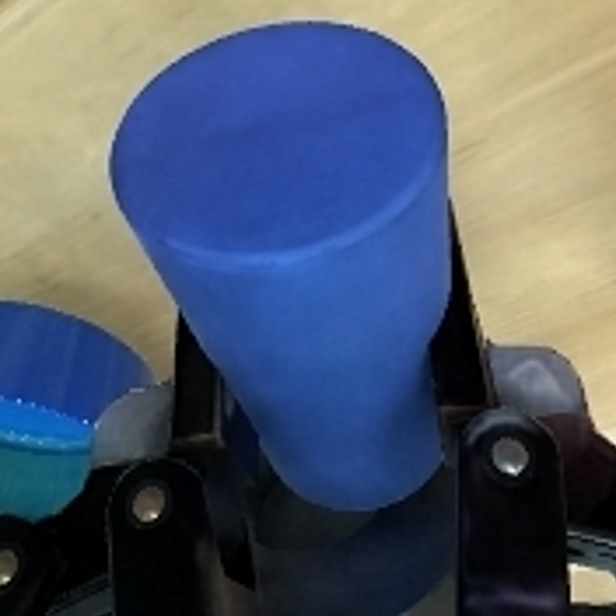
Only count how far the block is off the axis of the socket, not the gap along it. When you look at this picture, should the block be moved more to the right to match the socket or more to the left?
left
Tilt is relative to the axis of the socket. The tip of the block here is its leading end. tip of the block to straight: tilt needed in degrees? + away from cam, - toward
-7°
